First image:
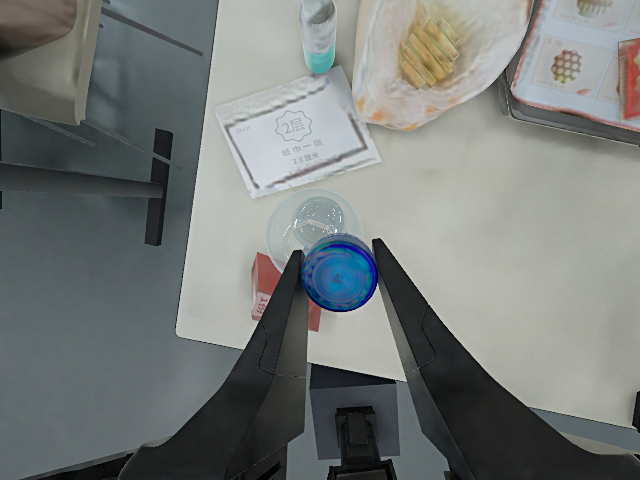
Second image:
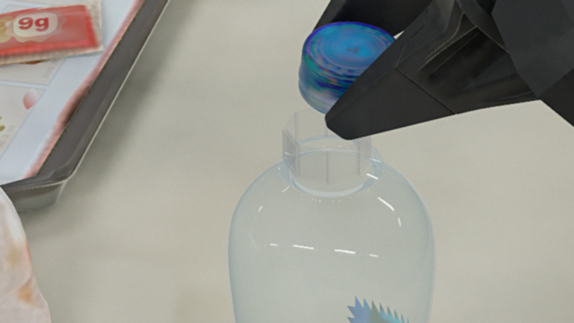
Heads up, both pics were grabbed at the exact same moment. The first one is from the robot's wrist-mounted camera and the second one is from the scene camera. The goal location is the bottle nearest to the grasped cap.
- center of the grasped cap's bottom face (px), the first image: [339, 265]
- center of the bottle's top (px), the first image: [309, 248]
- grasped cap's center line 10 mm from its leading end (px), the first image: [339, 274]
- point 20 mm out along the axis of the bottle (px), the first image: [305, 258]
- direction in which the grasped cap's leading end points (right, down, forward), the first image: [0.12, -0.25, 0.96]
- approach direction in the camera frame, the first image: [0.03, -0.16, 0.99]
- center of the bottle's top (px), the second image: [326, 128]
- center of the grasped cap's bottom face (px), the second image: [349, 88]
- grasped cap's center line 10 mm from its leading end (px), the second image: [351, 63]
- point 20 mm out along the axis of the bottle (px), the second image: [326, 73]
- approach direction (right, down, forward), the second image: [0.02, 0.82, 0.57]
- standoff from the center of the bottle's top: 5.0 mm
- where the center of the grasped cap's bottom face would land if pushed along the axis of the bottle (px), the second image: [349, 102]
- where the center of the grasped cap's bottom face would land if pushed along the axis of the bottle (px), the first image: [339, 262]
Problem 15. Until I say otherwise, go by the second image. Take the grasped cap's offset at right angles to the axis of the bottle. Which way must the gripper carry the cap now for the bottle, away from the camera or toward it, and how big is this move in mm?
Toward the camera, 14.9 mm.
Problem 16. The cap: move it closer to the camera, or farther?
Closer
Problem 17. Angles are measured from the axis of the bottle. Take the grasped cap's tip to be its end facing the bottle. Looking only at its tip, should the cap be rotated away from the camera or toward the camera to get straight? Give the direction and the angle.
Toward the camera, 5°
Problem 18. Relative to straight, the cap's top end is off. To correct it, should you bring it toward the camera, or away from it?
away
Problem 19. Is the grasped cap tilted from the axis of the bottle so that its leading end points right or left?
left
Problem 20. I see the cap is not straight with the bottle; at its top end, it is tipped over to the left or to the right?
It is tipped to the right.
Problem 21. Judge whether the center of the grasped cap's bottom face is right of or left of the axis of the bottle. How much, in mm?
7.0 mm right
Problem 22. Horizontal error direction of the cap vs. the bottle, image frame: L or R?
R
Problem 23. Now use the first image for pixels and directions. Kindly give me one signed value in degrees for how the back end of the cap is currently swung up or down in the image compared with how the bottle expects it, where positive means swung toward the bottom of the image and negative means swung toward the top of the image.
+5°
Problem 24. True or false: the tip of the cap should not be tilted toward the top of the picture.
True
